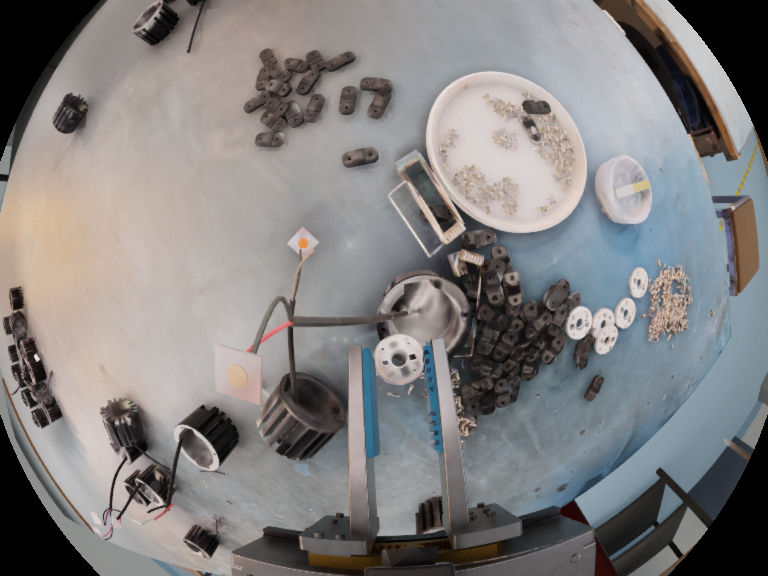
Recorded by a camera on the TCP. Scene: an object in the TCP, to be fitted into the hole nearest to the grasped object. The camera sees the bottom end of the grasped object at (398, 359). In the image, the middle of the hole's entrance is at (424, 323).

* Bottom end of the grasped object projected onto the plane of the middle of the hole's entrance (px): (399, 351)
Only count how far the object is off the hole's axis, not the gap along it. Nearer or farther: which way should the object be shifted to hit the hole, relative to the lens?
Nearer
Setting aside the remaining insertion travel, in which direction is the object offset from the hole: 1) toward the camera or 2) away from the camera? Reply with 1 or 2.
2
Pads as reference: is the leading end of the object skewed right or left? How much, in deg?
Can't tell exactly from this view: probably between 24 degrees left and 18 degrees right. I'd look again from closer, or from another side.
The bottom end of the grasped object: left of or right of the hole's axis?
Left
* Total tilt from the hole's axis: 7 degrees
